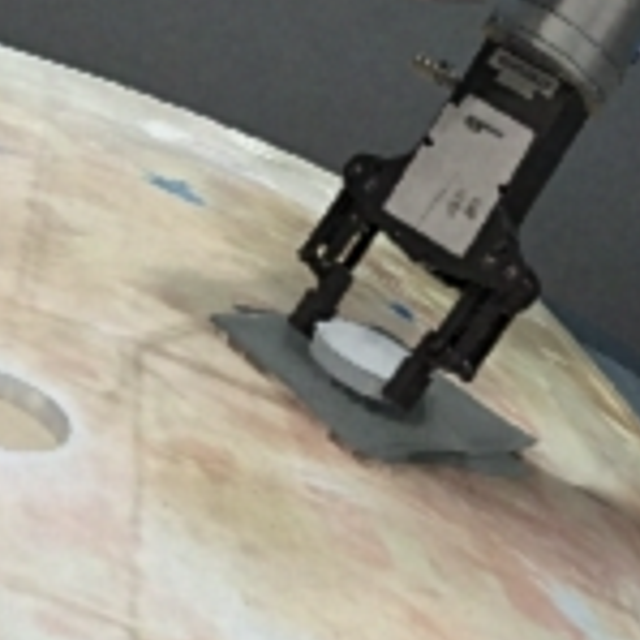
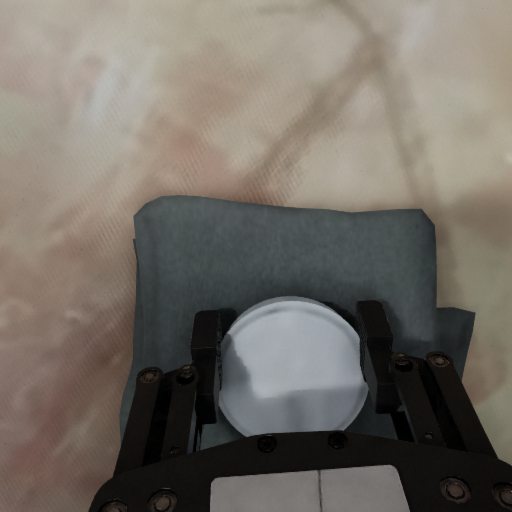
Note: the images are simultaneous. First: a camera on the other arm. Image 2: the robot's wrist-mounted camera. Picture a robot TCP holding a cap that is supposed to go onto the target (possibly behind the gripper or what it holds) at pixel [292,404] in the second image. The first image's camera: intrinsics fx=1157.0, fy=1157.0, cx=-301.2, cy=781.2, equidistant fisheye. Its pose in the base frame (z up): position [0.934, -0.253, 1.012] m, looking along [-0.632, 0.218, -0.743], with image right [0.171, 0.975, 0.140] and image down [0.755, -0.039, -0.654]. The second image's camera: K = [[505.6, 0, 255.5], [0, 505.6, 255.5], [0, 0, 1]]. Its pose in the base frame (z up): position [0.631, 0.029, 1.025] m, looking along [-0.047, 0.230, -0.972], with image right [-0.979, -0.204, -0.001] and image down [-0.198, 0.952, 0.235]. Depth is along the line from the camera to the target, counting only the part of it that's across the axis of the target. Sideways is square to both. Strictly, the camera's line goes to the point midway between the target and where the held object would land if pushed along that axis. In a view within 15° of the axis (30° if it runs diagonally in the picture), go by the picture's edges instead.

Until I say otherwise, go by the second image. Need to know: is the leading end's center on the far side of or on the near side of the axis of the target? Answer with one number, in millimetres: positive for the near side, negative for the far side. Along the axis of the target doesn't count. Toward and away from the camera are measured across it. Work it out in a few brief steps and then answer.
The second image: leading end at [289, 365], target at [292, 404]
The first image: leading end at [364, 371], target at [379, 379]
Let g be the gap along the axis, d the offset away from the second image's camera, and s the offset to the right in the second image
s ≈ 0.7 mm
In the second image it looks -12.8 mm out along the axis: 0.5 g + 0.86 d = -12.8
In the first image it looks -0.4 mm out along the axis: 0.96 g + 0.27 d + 0.11 s = -0.4
Solving: g = 4.4 mm, d = -17.4 mm
So: 17.4

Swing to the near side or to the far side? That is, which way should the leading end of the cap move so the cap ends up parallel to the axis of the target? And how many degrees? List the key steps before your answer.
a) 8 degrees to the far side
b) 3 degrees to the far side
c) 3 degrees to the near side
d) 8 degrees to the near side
If it were straight, the cap would be seen about 26° from end-on
It's seen about 23° from end-on
Its rear end leans 26 - 23 = 3° to the near side, so its leading end points to the far side
So: c

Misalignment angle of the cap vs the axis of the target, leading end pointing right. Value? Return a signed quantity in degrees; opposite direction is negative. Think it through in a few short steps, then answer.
Leading end at [289, 365]
10 mm back along its center line: [291, 377]
If it were straight, that would be at [291, 379]
The difference has a component of 0.3 px right
At about 3.07 px/mm, that's 0.3 / 3.07 = 0.1 mm
Its rear end leans asin(0.1 / 10) = 1° that way, so its leading end points left
So: -1
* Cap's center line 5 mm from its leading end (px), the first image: [368, 361]
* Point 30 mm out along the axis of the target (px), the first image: [408, 319]
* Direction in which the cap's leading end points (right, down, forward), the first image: [-0.08, 0.64, 0.76]
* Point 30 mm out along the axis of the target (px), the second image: [299, 455]
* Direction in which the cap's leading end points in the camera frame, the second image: [0.00, -0.18, 0.98]
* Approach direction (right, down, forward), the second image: [0.00, -0.23, 0.97]
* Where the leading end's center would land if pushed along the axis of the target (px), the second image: [288, 360]
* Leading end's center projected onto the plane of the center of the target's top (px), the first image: [360, 379]
